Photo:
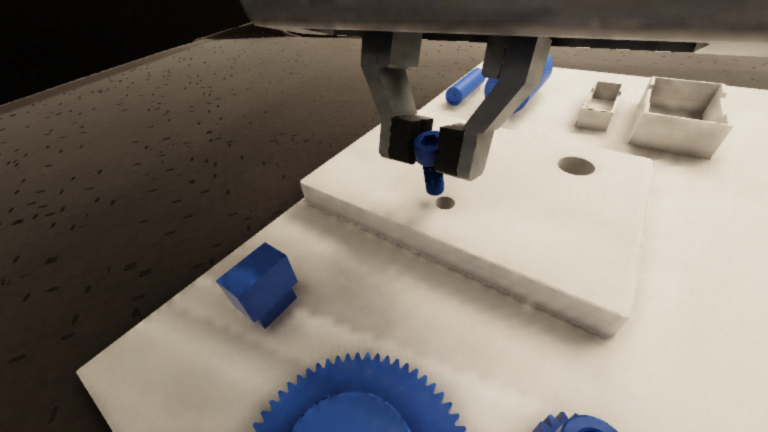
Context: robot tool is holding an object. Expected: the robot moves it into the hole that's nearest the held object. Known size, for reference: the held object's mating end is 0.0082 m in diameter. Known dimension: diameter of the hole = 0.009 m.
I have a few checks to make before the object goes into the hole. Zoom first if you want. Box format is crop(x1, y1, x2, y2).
crop(370, 130, 490, 250)
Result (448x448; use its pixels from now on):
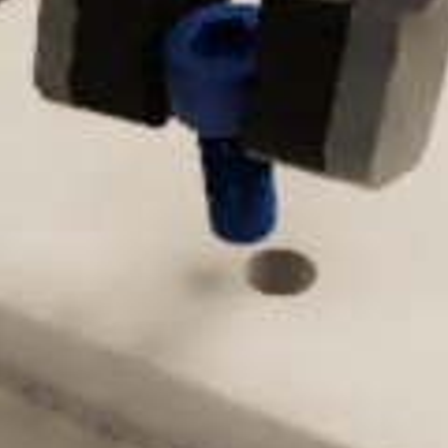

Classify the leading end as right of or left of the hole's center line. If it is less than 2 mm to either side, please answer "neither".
left

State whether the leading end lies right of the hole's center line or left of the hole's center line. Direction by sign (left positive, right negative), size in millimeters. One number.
4.6

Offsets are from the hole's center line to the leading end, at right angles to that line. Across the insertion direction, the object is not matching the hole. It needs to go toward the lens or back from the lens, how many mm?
Toward the lens, 2.3 mm.

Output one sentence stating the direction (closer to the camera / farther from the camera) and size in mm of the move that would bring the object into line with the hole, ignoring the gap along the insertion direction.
Move it 2.3 mm closer to the camera.

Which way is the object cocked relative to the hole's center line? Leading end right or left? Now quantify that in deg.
right, 6 degrees

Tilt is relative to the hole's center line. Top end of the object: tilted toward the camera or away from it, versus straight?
Toward

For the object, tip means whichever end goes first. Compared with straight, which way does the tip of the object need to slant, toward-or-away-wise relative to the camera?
Toward the camera

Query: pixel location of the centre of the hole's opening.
(279, 271)

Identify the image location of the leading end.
(244, 223)

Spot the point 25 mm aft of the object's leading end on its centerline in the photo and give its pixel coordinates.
(225, 64)

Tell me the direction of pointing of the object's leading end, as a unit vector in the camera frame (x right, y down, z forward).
[0.20, 0.61, 0.77]

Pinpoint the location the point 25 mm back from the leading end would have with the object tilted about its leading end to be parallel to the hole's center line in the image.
(251, 39)

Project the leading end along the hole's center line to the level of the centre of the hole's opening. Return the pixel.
(242, 257)
